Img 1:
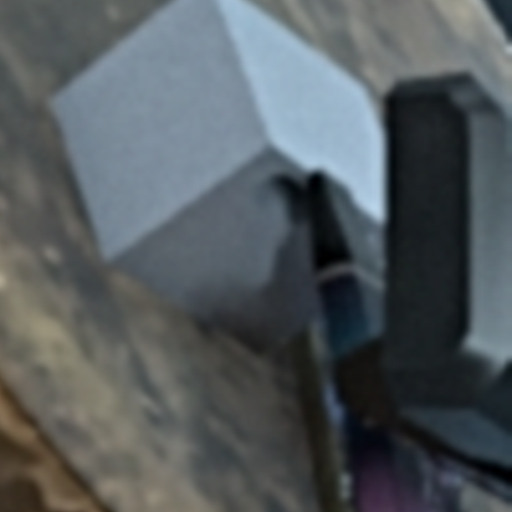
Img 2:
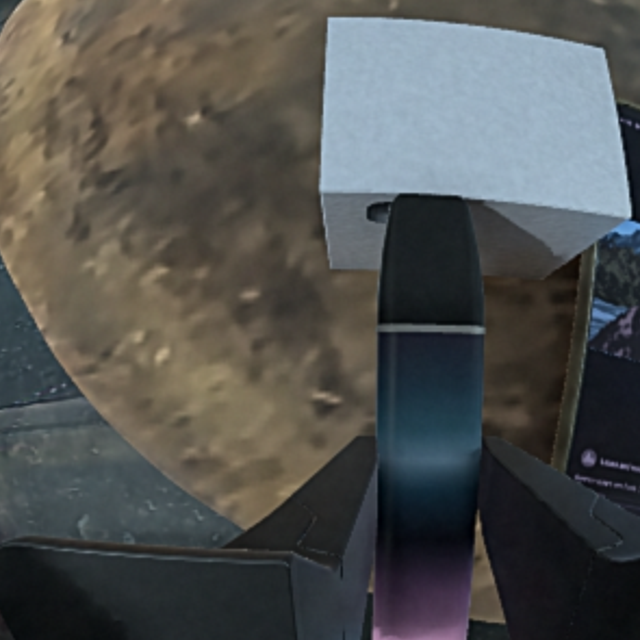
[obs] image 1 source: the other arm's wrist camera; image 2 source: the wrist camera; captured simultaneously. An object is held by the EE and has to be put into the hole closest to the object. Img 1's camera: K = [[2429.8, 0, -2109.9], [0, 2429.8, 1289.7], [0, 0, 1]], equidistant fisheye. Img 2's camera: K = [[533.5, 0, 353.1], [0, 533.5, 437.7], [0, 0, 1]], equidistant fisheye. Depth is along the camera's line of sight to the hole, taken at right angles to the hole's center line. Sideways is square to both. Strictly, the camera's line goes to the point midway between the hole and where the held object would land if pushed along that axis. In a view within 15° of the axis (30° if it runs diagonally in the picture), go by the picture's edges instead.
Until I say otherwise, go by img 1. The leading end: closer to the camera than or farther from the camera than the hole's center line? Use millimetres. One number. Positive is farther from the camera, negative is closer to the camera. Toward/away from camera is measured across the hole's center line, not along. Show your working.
Img 1: leading end at (327, 180), hole at (288, 199)
Img 2: leading end at (429, 196), hole at (415, 214)
Let g be the gap along the axis, d the offset away from img 1's camera, and s the offset to the right in img 1
s ≈ 11.7 mm
In img 1 it looks -1.6 mm out along the axis: 0.84 g + 0.54 d - 0.01 s = -1.6
In img 2 it looks 2.9 mm across the axis (right is positive): 0.84 d + 0.55 s = 2.9
Solving: g = 0.9 mm, d = -4.2 mm
Answer: -4.2

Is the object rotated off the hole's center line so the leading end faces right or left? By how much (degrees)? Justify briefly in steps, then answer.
Leading end at (327, 180)
50 mm back along its center line: (372, 382)
If it were straight, that would be at (390, 371)
The difference has a component of 20.5 px left
At about 3.88 px/mm, that's 20.5 / 3.88 = 5.3 mm
Its rear end leans asin(5.3 / 50) = 6° that way, so its leading end points right
Answer: 6° right

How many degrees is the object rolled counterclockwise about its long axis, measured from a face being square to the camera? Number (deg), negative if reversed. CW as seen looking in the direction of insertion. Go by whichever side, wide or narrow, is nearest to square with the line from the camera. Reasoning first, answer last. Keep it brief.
Across its leading end, its midline runs from (320, 184) to (335, 176)
Square to the camera, that would run from (318, 182) to (337, 179)
So it's rolled about 30° counterclockwise
Answer: 30

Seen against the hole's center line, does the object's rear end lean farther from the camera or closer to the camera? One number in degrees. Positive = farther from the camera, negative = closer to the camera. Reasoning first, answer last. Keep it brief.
Leading end at (327, 180)
50 mm back along its center line: (372, 382)
If it were straight, that would be at (390, 371)
The difference has a component of 8.0 px farther from the camera
At about 2.32 px/mm, that's 8.0 / 2.32 = 3.4 mm
Its rear end leans asin(3.4 / 50) = 4° that way, so its leading end points closer to the camera
Answer: 4
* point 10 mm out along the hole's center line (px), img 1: (300, 236)
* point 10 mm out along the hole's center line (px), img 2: (415, 256)
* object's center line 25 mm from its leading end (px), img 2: (430, 317)
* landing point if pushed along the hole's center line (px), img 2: (429, 193)
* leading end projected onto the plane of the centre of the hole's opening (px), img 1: (326, 177)
